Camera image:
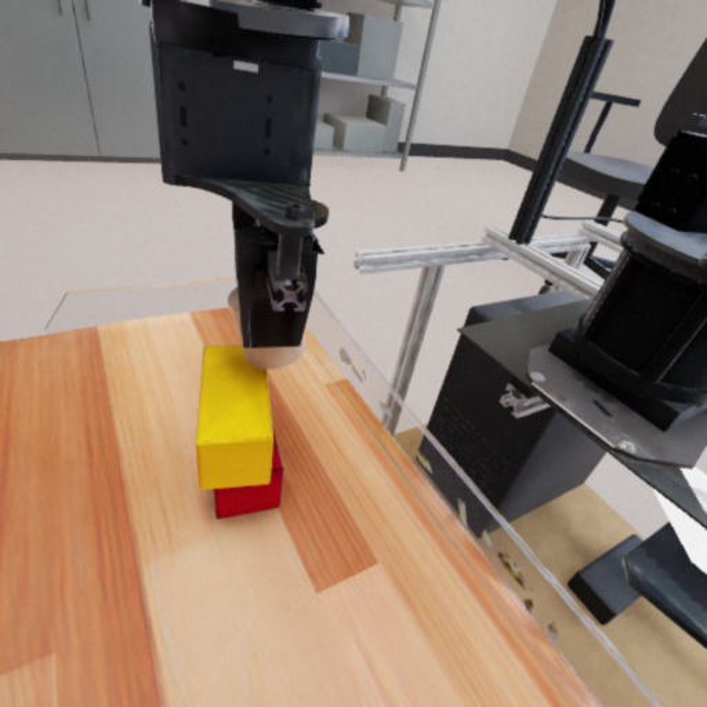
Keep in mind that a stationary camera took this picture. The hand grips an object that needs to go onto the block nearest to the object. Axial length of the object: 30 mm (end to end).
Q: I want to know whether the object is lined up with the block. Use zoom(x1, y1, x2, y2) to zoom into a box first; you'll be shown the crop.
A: zoom(150, 210, 400, 460)
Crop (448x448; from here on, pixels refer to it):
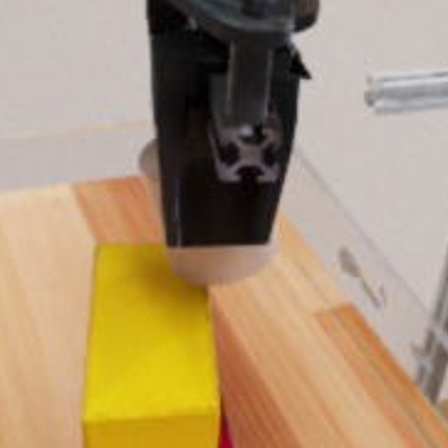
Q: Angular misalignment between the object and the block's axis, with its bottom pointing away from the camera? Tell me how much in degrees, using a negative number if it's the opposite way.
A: 1
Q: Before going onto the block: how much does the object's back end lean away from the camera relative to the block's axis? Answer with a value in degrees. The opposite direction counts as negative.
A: -1
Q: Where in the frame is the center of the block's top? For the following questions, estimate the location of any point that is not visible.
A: (151,315)
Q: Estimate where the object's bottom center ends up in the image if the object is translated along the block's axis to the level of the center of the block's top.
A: (222,262)
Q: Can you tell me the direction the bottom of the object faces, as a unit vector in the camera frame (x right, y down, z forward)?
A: [0.07, 0.77, 0.64]
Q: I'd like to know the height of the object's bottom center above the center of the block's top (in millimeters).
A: 4.3 mm
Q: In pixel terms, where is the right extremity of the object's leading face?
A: (278,240)
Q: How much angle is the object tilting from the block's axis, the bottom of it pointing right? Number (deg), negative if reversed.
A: 13
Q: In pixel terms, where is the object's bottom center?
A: (223,249)
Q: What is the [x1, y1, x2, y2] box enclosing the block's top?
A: [79, 239, 222, 417]
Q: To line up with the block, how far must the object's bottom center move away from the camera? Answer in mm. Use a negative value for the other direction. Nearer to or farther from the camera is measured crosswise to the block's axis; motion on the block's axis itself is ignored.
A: -21.3
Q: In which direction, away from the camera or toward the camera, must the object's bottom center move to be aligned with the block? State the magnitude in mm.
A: toward, 21.3 mm
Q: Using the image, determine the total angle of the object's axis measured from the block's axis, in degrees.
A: 14°
